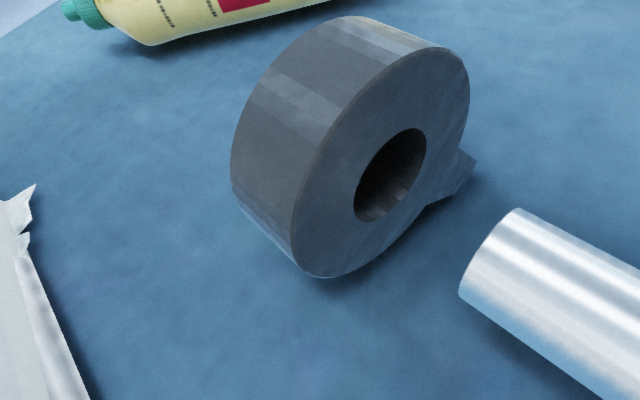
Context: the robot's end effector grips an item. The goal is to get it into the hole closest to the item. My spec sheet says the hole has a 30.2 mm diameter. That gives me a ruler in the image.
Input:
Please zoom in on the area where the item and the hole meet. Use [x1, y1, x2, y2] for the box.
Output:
[270, 0, 640, 370]
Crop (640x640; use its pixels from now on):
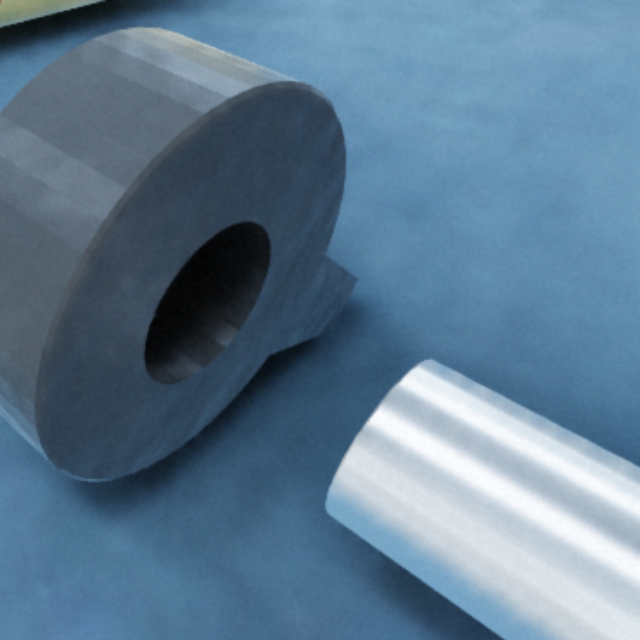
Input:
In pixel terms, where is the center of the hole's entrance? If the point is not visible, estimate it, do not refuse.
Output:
(210, 306)
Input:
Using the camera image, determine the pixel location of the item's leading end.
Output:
(380, 438)
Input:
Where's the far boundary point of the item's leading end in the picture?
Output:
(395, 447)
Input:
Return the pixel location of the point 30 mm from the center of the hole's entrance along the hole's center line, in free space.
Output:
(372, 412)
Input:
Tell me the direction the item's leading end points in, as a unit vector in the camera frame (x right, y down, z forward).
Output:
[-0.67, -0.48, 0.56]
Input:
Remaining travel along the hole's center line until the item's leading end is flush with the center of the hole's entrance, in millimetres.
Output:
30.9 mm
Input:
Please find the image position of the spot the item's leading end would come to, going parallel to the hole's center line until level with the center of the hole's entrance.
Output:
(224, 333)
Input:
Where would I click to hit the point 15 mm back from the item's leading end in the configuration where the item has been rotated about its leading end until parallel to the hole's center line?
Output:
(474, 501)
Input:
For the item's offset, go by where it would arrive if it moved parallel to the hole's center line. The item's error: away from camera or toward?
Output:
Away from the camera.
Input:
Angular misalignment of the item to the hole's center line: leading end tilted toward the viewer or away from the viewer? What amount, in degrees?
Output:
1° away
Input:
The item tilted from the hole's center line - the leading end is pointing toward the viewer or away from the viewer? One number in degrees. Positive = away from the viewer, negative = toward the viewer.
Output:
1
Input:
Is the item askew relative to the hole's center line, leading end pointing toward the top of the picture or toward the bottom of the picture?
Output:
Down
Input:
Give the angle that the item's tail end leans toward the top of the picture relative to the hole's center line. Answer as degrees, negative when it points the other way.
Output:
2
